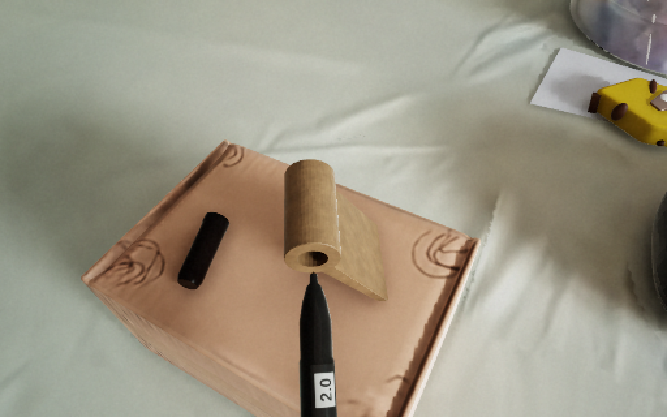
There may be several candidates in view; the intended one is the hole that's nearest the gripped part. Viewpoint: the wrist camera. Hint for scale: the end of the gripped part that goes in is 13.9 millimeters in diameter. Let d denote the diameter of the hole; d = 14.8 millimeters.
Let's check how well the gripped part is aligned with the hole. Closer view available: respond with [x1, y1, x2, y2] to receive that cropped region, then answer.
[200, 197, 420, 417]
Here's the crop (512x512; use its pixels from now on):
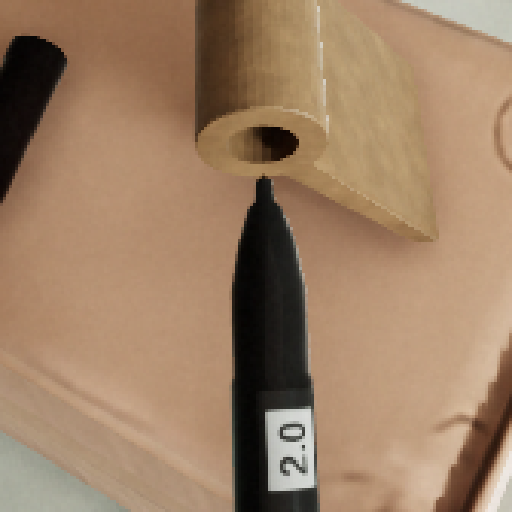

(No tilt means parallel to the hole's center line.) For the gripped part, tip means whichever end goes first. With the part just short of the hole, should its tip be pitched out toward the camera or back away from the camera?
Back away from the camera

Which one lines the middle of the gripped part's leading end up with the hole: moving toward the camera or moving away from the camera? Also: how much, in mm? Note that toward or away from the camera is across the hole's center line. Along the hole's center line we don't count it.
7.8 mm away

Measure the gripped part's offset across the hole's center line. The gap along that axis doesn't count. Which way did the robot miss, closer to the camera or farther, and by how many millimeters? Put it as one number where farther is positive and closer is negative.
-7.8 mm

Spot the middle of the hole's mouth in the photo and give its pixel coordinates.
[262, 144]

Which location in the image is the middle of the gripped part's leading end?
[263, 173]

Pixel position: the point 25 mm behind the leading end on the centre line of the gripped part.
[268, 306]

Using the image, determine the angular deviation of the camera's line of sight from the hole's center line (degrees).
60

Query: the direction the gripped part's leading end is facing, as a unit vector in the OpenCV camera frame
[-0.05, -0.94, 0.34]

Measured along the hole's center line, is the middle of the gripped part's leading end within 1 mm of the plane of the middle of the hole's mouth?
no

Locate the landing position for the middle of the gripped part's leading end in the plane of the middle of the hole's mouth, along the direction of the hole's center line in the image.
[261, 125]

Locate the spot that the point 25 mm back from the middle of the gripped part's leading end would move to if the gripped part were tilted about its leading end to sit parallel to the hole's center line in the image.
[268, 297]
